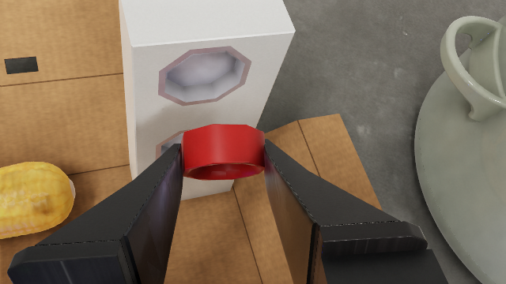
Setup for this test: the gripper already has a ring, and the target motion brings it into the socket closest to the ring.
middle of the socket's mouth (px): (204, 78)
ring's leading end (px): (222, 136)
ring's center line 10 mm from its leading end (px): (223, 160)
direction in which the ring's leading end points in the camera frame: [-0.07, -0.96, 0.27]
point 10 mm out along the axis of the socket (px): (210, 97)
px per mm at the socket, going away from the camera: 1.3
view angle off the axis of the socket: 56°
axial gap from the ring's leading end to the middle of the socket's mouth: 27.8 mm
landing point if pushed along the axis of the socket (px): (205, 81)
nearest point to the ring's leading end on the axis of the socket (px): (221, 133)
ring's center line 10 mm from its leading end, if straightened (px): (228, 157)

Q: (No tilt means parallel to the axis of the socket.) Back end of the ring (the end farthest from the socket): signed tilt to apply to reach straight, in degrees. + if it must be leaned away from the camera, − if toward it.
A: -10°

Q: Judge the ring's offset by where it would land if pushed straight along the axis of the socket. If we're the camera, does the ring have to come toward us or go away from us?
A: toward us

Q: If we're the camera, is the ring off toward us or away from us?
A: away from us
